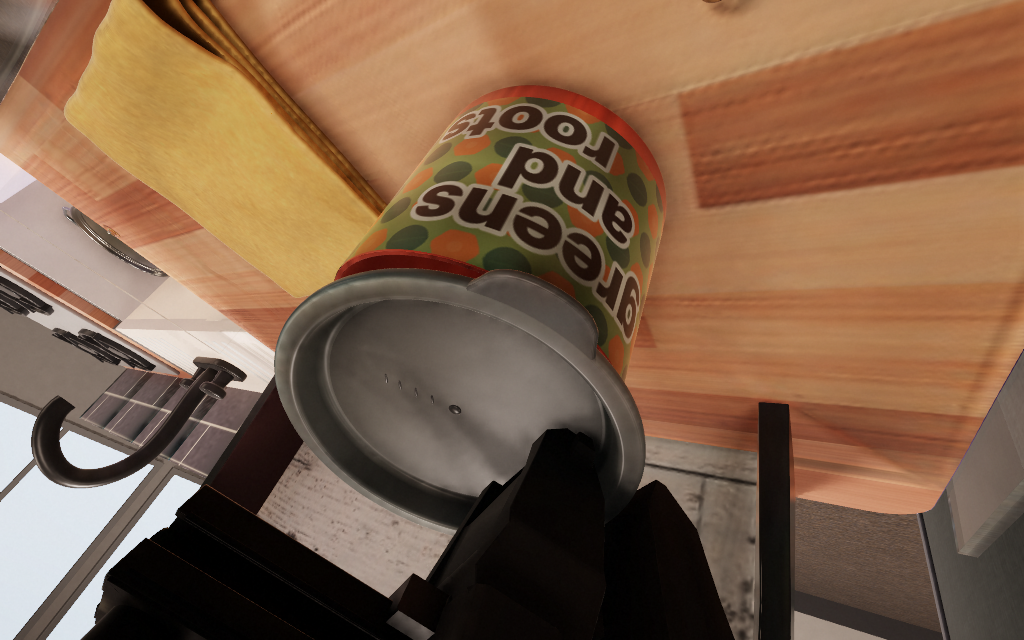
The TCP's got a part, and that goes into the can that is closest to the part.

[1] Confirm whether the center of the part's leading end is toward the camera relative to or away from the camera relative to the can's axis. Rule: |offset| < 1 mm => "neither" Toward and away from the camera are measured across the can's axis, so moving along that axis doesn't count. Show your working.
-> Leading end at (460, 412), can at (470, 359)
Gap along the axis ≈ 13.0 mm
Pushed straight in, it lands at (486, 355)
Its miss has a component of 10.7 px toward the camera
Scale that way ≈ 2.03 px/mm
Offset = 10.7 / 2.03 = 5.3 mm
Answer: toward
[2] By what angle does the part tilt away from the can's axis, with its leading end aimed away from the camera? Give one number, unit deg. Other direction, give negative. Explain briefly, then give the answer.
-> If it were straight, the part would be seen about 73° from end-on
It's seen about 51° from end-on
Its tail end leans 73 - 51 = 22° toward the camera, so its leading end points away from the camera
Answer: 22
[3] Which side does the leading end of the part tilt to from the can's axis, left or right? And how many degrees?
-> 1° left
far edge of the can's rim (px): (451, 402)
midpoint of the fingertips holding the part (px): (579, 492)
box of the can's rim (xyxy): [339, 255, 615, 428]
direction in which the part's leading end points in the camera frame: [0.23, -0.57, 0.79]
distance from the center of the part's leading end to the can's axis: 5.9 mm
